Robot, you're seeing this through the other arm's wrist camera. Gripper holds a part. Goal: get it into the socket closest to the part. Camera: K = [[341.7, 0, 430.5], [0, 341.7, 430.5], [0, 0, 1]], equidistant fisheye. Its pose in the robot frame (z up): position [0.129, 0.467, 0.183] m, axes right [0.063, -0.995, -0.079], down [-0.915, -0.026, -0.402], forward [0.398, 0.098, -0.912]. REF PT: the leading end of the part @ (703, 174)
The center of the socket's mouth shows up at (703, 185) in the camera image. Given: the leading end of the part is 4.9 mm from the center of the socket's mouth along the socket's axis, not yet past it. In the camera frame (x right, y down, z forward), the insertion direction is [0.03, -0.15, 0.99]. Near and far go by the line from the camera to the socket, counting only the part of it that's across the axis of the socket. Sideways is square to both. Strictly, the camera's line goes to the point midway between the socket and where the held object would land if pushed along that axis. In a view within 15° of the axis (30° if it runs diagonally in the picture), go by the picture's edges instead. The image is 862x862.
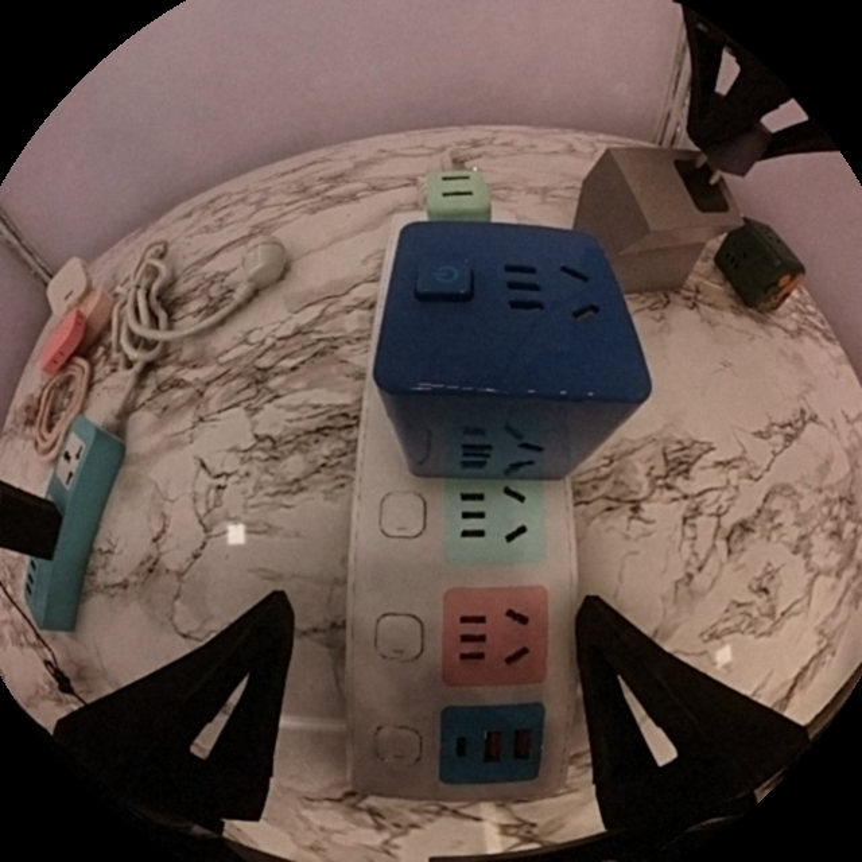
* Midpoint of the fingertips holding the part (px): (713, 146)
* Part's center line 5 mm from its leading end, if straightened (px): (708, 171)
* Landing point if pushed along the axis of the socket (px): (698, 178)
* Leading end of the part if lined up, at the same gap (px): (708, 182)
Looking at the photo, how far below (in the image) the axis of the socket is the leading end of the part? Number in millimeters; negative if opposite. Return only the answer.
-5
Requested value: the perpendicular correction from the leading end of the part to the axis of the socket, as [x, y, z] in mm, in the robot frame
[-3.3, -2.3, -2.3]
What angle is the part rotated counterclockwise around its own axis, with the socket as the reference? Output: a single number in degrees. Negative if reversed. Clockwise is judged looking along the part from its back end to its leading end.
-1
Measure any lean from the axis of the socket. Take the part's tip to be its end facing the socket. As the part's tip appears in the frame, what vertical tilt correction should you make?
Tip tilted up
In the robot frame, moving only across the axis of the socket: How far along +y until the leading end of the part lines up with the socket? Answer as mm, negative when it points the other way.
-2
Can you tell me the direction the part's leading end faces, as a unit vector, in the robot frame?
[0.25, 0.05, -0.97]
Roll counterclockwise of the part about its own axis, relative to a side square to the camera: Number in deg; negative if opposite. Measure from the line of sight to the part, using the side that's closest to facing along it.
-30
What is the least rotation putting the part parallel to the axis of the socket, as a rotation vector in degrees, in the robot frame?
[1, -18, -1]
